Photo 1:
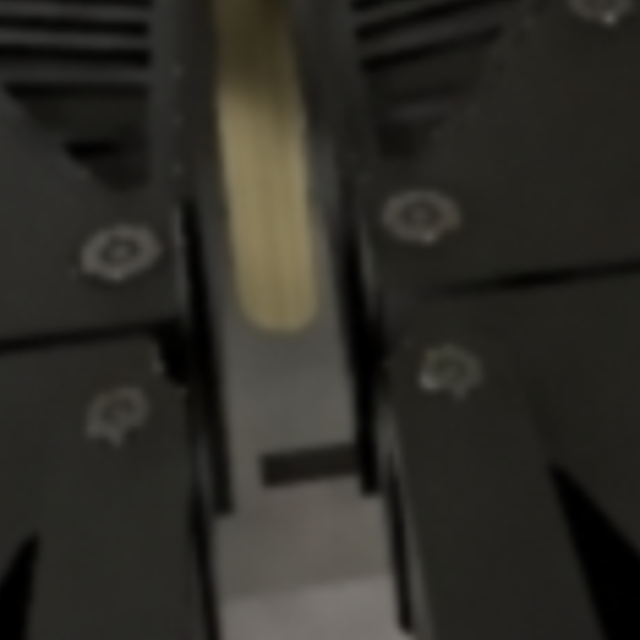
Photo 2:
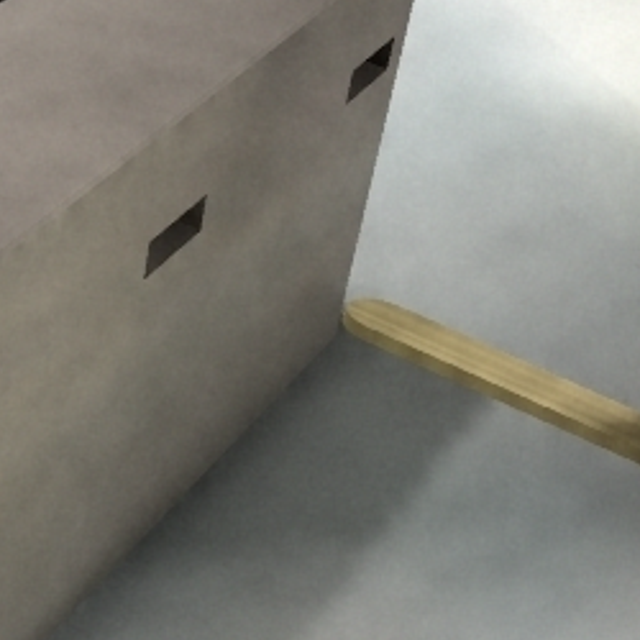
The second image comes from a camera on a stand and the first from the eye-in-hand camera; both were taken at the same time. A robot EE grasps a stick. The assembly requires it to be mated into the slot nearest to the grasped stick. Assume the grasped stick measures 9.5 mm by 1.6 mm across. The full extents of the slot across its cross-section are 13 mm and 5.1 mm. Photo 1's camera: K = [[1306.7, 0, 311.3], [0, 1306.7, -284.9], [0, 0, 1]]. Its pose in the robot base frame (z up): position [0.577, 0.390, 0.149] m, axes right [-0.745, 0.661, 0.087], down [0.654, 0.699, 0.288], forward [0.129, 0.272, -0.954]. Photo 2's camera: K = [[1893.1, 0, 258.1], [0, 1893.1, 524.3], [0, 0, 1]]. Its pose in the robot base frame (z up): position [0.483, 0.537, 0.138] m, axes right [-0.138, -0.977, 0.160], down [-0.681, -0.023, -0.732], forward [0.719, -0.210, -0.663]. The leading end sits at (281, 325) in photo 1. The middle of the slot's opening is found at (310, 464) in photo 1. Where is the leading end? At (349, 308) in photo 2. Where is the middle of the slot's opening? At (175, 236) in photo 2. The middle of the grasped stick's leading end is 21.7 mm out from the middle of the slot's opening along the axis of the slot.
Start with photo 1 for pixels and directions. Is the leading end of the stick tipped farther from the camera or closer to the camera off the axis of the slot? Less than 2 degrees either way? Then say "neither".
neither
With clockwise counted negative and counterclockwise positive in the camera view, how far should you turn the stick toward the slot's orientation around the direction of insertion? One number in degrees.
+14°
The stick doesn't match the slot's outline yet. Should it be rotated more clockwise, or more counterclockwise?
It should be rotated more counterclockwise.
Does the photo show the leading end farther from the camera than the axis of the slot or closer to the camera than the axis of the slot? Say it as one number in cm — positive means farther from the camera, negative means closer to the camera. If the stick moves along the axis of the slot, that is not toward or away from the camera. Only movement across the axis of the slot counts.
0.04
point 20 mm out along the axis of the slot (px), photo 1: (295, 337)
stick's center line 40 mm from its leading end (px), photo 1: (253, 41)
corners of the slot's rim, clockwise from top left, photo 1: (258, 455), (358, 441), (363, 474), (260, 489)
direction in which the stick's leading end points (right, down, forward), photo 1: [0.07, 0.95, 0.31]
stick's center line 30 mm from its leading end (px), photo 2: (594, 417)
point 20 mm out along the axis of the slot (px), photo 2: (330, 305)
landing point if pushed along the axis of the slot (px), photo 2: (182, 233)
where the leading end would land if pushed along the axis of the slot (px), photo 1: (297, 463)
